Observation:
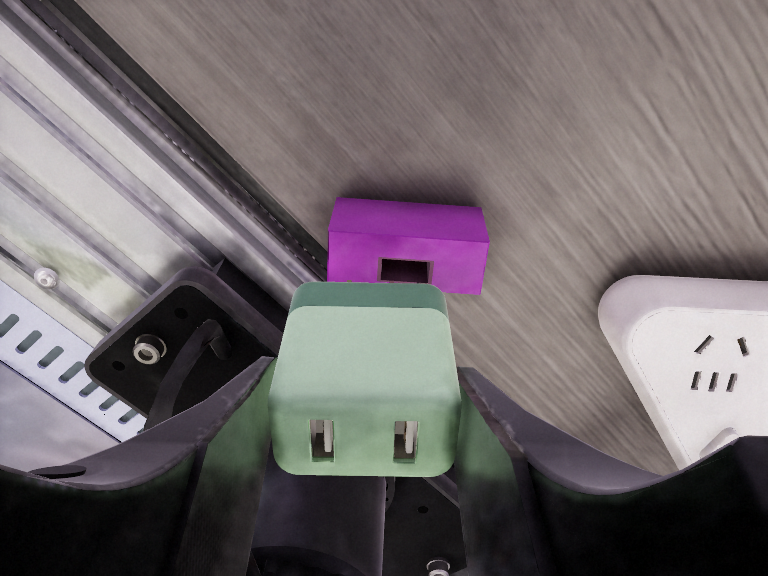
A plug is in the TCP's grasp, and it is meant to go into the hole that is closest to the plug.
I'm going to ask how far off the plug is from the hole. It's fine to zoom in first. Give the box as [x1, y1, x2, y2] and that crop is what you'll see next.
[270, 200, 510, 440]
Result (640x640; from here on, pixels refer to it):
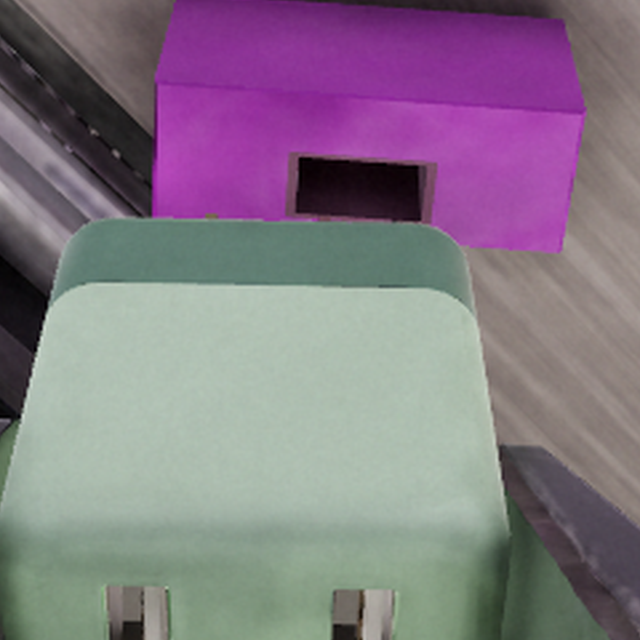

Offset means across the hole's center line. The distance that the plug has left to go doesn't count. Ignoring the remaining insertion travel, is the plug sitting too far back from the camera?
No.

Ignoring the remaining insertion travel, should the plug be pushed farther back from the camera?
Yes.

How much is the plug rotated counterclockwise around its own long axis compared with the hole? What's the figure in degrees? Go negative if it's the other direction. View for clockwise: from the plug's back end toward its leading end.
2

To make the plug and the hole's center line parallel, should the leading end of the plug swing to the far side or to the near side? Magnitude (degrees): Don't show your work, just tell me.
1 degree to the far side
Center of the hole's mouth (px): (360, 189)
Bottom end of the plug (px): (267, 233)
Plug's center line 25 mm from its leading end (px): (262, 369)
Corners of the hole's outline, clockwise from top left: (298, 156), (427, 165), (421, 222), (294, 213)
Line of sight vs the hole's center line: 30 degrees
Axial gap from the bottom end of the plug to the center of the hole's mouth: 20.0 mm
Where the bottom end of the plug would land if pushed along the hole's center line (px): (277, 148)
